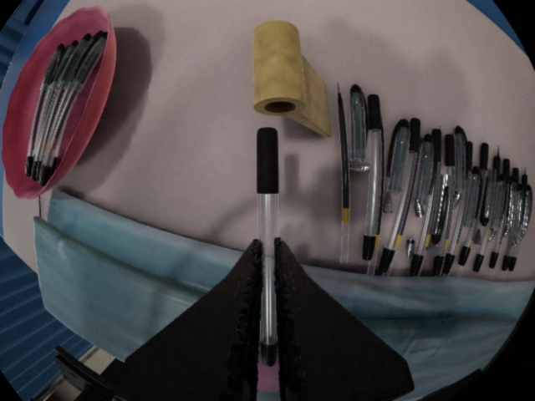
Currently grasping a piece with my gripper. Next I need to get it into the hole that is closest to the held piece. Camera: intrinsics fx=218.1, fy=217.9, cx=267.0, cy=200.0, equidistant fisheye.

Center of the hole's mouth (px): (279, 107)
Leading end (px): (267, 129)
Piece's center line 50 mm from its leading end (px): (268, 241)
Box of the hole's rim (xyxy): [263, 101, 295, 112]
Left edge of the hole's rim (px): (263, 108)
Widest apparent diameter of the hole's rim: 32 px
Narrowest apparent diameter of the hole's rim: 11 px
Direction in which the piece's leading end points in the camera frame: [-0.01, -1.00, -0.06]
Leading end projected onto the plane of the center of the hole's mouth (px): (266, 109)
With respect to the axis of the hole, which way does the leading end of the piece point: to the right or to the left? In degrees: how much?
Right, 1.2 degrees
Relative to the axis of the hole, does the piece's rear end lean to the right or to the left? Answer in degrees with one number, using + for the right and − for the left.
-1.2
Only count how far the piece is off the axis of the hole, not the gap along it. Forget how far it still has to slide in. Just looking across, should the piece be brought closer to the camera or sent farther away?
closer
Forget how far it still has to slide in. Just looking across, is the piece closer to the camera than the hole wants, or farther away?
farther away
